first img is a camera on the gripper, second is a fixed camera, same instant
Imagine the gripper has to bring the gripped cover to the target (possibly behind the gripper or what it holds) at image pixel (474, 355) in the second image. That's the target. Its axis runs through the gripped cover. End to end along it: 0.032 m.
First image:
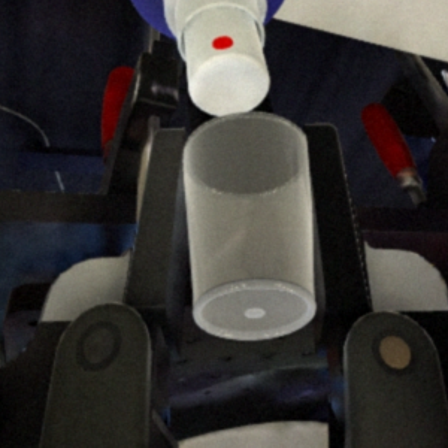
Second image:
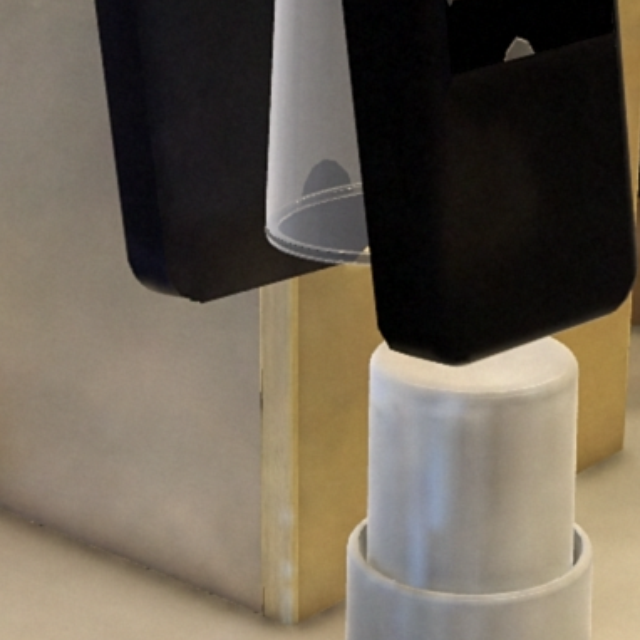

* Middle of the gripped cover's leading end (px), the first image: (246, 157)
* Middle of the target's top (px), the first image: (229, 88)
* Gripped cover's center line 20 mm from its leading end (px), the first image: (251, 246)
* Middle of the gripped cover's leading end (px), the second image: (428, 223)
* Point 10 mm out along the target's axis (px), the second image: (477, 242)
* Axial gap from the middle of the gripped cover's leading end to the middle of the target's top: 13.6 mm
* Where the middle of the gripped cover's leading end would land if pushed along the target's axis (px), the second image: (425, 381)
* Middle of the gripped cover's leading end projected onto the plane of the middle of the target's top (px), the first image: (238, 111)
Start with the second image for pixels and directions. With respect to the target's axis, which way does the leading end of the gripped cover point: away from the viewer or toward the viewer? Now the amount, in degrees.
Toward, 4 deg
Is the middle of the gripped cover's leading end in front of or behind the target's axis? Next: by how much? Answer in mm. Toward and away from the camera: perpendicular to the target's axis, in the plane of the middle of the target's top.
In front, 6.1 mm
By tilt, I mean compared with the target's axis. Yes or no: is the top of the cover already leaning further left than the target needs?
yes
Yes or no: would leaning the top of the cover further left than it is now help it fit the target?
no
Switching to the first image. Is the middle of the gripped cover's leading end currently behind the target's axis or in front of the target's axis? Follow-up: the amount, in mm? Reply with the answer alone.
Behind, 7.2 mm
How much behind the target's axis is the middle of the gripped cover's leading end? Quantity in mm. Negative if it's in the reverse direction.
+7.2
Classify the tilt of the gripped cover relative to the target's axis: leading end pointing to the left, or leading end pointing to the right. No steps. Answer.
Right
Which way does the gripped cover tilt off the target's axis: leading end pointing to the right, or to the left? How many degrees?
Right, 6 deg
